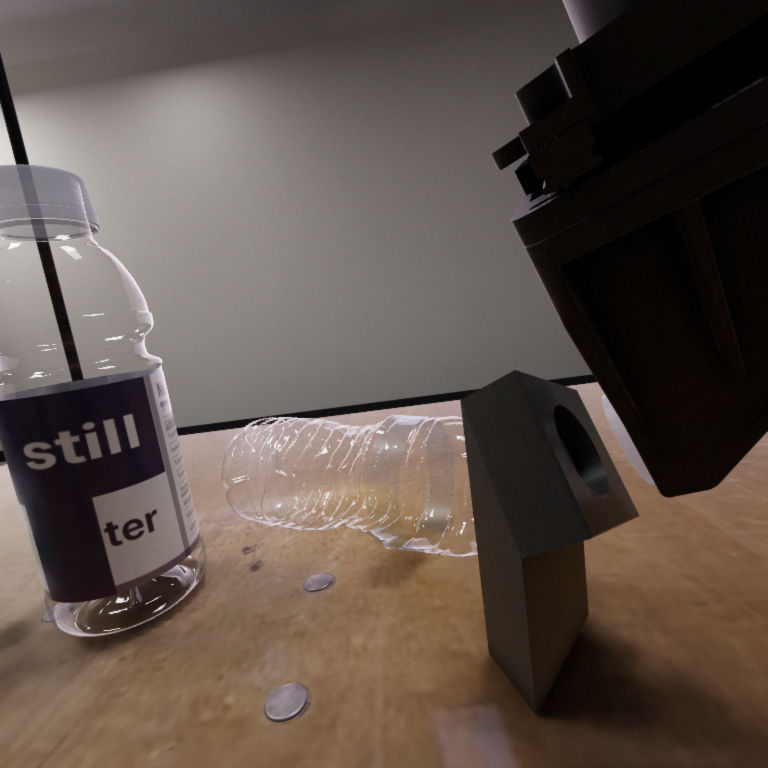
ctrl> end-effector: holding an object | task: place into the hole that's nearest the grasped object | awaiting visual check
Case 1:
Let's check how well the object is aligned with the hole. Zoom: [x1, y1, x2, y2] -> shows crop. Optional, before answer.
[500, 360, 710, 570]
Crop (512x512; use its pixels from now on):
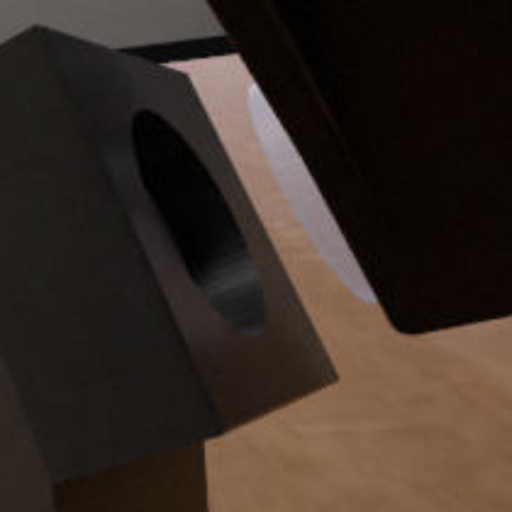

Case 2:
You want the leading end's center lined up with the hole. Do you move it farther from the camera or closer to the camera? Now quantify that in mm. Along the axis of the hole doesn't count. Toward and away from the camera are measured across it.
closer, 2 mm

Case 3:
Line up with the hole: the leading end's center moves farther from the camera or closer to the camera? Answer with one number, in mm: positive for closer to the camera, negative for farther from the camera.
2
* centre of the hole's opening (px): (199, 218)
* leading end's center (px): (313, 190)
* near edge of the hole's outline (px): (163, 231)
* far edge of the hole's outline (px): (229, 206)
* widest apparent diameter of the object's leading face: 250 px
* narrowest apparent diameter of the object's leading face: 50 px
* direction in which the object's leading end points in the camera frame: [-0.70, 0.46, 0.55]
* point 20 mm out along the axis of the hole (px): (364, 151)
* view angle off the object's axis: 79°

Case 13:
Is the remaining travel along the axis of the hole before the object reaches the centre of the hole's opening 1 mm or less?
no
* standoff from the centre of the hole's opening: 13 mm
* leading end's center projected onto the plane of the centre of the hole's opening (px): (210, 230)
